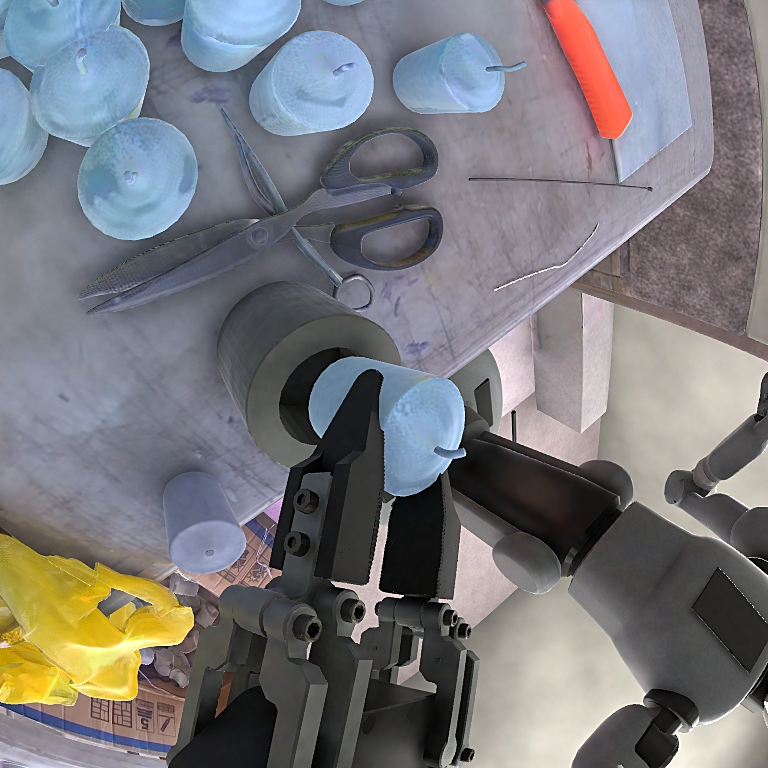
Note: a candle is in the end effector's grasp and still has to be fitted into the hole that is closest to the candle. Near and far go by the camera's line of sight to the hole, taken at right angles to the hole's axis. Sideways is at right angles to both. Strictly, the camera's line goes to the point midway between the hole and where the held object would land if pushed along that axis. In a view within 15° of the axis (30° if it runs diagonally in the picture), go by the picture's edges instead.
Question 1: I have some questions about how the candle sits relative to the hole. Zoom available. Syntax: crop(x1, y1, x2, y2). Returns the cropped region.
crop(180, 260, 480, 560)
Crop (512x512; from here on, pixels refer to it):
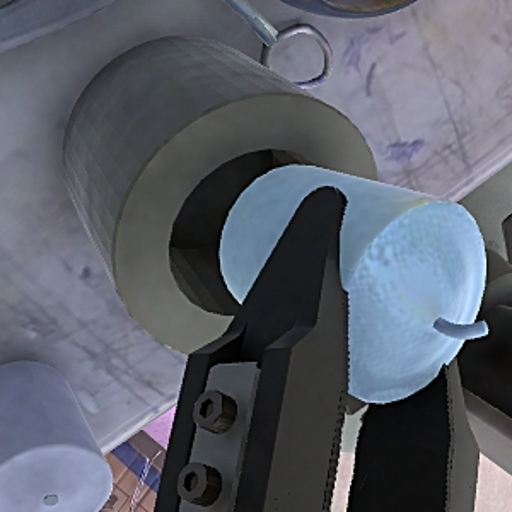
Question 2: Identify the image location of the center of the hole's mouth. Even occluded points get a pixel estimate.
(257, 237)
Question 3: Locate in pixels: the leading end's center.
(283, 239)
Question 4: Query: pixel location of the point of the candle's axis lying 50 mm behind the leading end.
(459, 326)
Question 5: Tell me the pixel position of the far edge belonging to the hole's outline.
(305, 284)
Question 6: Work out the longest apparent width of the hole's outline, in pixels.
187 px
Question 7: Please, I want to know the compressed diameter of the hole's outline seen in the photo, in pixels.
147 px
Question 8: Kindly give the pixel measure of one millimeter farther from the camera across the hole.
3.6
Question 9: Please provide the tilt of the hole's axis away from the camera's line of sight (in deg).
39 deg
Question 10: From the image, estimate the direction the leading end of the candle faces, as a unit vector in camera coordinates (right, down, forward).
[-0.64, -0.26, 0.72]
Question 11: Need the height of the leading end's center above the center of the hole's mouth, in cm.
0.50 cm
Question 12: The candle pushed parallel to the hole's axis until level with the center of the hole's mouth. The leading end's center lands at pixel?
(273, 228)
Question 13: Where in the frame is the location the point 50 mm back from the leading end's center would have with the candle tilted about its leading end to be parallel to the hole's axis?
(425, 377)
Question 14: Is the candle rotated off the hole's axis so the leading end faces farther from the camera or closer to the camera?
Farther
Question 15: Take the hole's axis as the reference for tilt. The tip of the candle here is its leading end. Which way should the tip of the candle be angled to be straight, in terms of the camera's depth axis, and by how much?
Toward the camera, 2°
